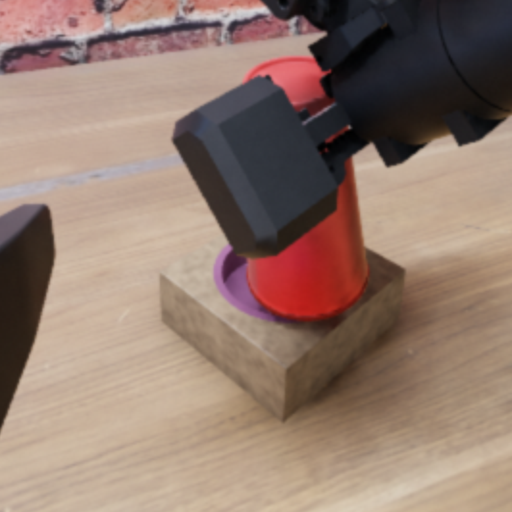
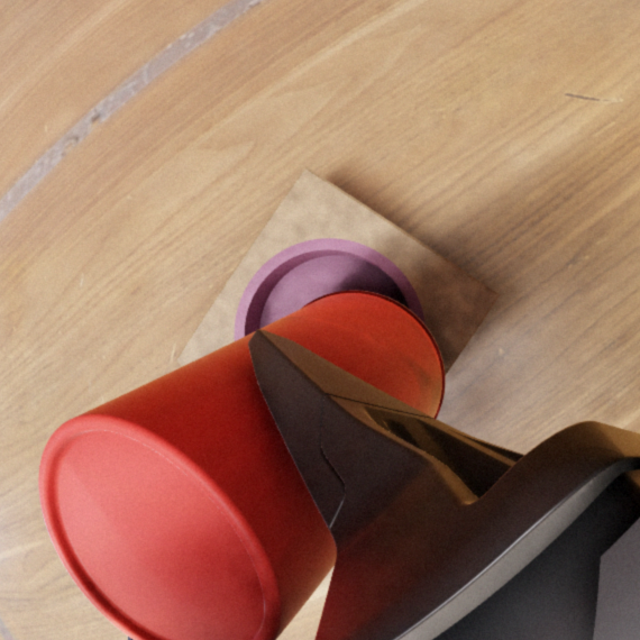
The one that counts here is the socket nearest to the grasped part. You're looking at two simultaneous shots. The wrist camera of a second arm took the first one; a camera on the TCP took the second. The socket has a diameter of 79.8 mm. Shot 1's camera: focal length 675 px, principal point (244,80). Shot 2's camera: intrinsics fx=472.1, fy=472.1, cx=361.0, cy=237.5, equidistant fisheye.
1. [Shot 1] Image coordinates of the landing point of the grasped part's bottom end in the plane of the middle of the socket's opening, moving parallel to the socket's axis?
(306,292)
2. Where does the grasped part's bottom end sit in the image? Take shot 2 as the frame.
(356,378)
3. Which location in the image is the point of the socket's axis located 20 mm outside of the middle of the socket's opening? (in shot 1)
(284,246)
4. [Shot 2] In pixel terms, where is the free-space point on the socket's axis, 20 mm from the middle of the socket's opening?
(315,338)
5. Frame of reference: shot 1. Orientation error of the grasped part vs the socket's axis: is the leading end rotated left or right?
right
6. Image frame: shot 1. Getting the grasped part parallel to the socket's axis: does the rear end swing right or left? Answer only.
right
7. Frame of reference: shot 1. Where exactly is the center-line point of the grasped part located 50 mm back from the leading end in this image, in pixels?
(302,209)
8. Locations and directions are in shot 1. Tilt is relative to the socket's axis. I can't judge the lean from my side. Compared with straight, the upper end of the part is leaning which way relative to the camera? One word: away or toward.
toward
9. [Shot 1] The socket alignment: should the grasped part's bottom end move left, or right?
left
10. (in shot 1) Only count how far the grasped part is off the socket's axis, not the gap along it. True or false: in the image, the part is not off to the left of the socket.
True
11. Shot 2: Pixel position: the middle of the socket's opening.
(325,336)
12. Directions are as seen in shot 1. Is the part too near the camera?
Yes
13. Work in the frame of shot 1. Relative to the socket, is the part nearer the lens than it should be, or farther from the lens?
Nearer
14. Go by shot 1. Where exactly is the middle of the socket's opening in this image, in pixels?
(283,271)
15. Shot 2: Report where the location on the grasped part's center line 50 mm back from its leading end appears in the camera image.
(315,414)
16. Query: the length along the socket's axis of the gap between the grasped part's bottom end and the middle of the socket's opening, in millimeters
15.0 mm
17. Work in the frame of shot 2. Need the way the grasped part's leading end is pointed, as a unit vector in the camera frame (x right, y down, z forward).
[0.25, 0.05, 0.97]
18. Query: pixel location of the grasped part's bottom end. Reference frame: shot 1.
(307,272)
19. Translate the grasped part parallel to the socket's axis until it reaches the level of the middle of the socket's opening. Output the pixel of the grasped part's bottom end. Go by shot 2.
(361,373)
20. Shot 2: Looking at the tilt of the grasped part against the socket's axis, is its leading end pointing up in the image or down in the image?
up
